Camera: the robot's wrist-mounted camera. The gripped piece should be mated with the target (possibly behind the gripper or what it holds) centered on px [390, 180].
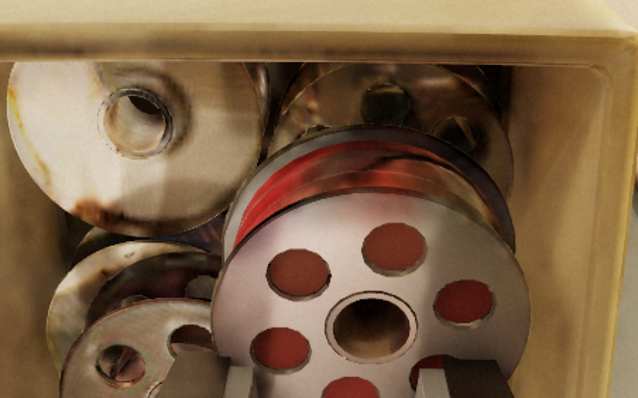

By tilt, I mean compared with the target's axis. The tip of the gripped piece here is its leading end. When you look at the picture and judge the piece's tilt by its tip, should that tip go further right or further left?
The tip should go further right.
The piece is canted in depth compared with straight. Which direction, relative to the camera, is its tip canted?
Toward the camera
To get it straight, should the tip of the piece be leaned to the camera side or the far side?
Lean it 6° to the far side.
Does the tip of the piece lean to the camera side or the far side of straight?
It leans to the camera side, by 6°.
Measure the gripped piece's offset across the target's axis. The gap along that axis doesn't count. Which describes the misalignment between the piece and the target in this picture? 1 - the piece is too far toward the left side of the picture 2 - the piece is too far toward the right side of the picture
1
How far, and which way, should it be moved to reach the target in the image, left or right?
2.0 mm right
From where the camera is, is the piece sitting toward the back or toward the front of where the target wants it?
front
